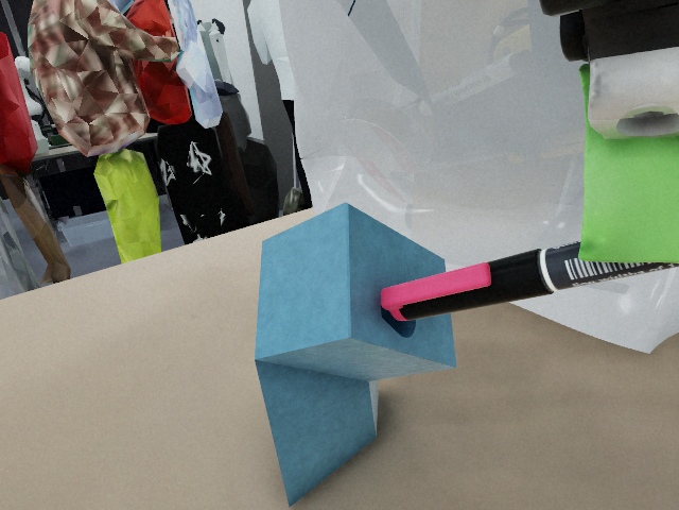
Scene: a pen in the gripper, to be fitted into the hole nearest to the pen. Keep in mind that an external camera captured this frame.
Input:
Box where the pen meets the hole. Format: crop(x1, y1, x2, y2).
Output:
crop(290, 210, 550, 470)
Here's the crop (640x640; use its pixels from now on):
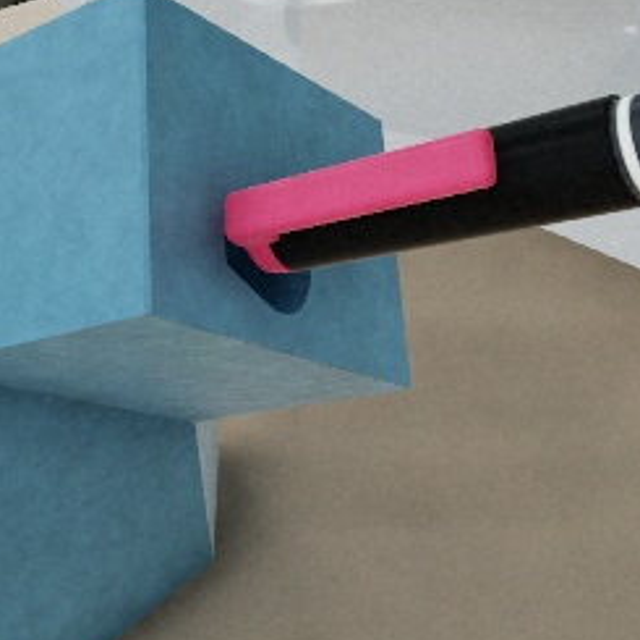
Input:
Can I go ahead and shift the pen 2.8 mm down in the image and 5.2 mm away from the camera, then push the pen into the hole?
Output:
No. Swing the pen's tail end 2.4 degrees away from the camera, pivoting on its leading end. Then make that move, and push it straight in.
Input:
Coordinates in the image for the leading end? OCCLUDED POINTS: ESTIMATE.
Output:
(257, 229)
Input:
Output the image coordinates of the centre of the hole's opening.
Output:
(269, 249)
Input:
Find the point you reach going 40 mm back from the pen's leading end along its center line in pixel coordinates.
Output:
(579, 155)
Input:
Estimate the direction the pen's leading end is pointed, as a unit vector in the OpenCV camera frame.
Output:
[-0.73, 0.25, 0.64]
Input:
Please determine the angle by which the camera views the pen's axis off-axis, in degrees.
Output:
55.0 degrees
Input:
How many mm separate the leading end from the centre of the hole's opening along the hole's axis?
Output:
2.3 mm
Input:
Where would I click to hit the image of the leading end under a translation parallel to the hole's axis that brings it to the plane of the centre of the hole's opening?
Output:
(241, 234)
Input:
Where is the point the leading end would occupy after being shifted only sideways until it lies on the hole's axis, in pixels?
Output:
(284, 245)
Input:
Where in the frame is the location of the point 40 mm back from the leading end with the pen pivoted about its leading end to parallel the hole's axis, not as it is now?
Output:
(581, 141)
